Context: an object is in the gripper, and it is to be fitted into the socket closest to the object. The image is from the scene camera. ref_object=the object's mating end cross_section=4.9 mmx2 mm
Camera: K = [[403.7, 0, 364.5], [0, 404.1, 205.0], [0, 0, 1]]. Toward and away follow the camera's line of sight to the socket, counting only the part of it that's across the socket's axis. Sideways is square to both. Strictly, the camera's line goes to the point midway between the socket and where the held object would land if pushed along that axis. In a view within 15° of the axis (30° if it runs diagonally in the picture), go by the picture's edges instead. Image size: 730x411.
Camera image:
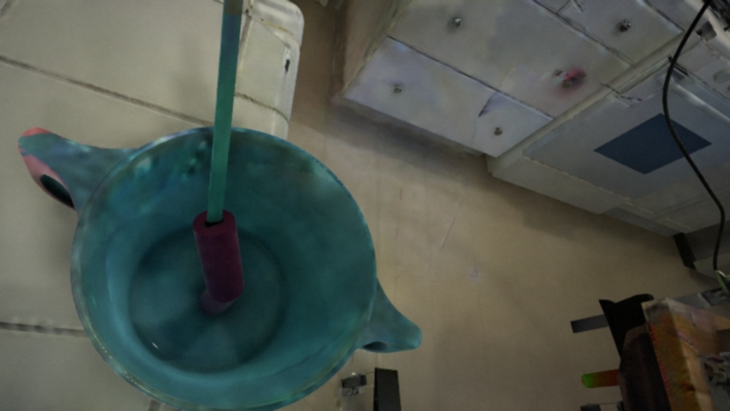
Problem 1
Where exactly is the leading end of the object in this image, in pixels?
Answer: [214, 220]
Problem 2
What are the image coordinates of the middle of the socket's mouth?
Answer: [214, 221]
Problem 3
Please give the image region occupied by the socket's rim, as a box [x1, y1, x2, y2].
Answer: [203, 216, 224, 227]
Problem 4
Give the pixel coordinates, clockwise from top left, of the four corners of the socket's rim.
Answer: [203, 222], [220, 216], [224, 221], [207, 227]
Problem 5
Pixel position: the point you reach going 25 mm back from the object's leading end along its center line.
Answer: [219, 153]
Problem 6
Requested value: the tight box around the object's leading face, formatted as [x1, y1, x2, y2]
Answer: [206, 219, 221, 222]
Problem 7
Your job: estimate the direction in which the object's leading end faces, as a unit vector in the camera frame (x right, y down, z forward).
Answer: [-0.24, 0.85, 0.47]
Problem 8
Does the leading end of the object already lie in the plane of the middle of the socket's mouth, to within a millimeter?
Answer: Yes
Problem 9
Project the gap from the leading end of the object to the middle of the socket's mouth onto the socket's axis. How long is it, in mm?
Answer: 1 mm
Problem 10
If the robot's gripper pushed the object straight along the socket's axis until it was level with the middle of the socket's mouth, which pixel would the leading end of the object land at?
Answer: [214, 222]
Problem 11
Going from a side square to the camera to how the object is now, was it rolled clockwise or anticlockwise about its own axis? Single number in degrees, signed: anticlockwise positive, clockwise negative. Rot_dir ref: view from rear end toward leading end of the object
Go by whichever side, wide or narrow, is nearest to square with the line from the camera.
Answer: 20
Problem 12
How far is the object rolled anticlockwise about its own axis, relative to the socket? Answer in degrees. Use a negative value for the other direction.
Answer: -4
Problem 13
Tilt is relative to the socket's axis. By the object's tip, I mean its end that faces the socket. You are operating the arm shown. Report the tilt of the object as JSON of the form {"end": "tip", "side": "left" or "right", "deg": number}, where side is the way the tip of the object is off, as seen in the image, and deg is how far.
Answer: {"end": "tip", "side": "left", "deg": 12}
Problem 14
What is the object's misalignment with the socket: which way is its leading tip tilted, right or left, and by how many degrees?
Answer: Left, 12 degrees
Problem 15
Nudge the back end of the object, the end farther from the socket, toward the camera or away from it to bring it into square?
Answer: Toward the camera
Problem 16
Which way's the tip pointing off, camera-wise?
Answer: Toward the camera.
